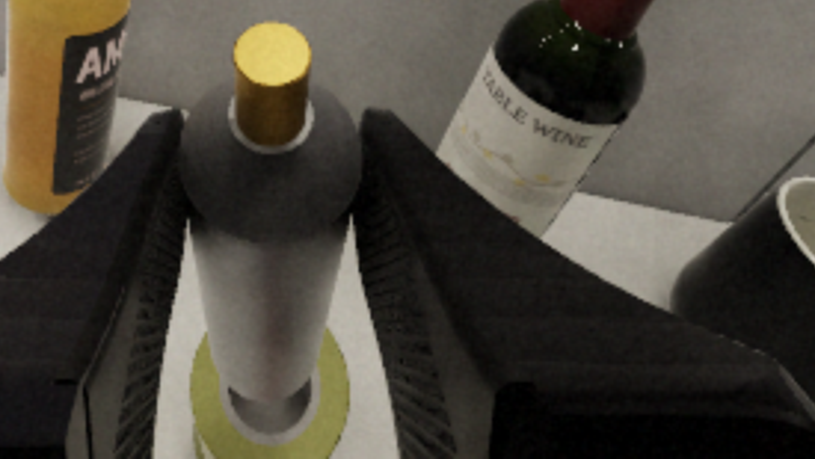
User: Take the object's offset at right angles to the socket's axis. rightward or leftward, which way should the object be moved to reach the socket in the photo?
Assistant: rightward
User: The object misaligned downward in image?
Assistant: Yes
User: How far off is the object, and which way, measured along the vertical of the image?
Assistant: 6.6 mm toward the bottom
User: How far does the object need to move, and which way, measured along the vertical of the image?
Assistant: 6.6 mm toward the top
